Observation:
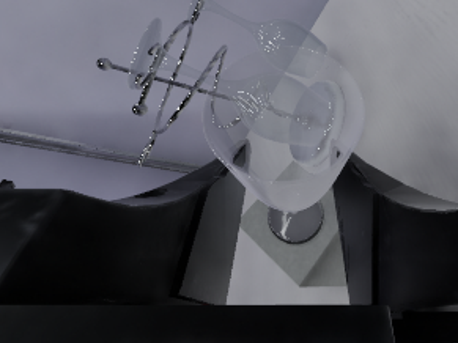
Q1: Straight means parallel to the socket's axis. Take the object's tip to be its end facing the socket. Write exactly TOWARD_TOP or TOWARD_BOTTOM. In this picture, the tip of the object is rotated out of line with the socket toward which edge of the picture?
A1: TOWARD_TOP
